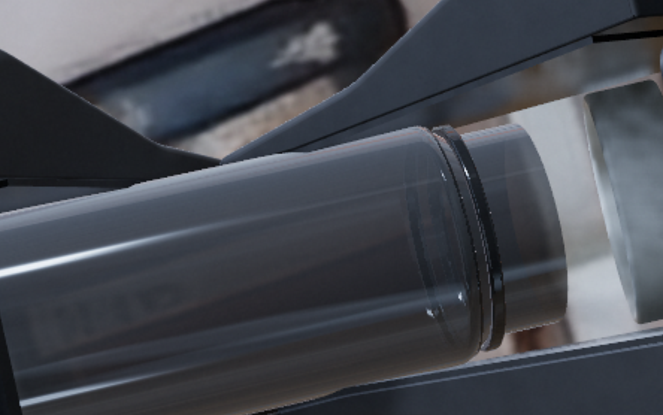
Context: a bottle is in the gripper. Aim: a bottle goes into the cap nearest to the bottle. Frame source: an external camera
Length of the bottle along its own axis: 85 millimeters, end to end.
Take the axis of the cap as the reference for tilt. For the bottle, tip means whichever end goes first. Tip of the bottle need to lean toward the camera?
Yes

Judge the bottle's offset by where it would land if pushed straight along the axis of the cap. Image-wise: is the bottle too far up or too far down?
Too far up

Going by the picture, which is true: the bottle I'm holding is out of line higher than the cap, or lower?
higher

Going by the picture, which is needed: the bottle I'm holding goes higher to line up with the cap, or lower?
lower
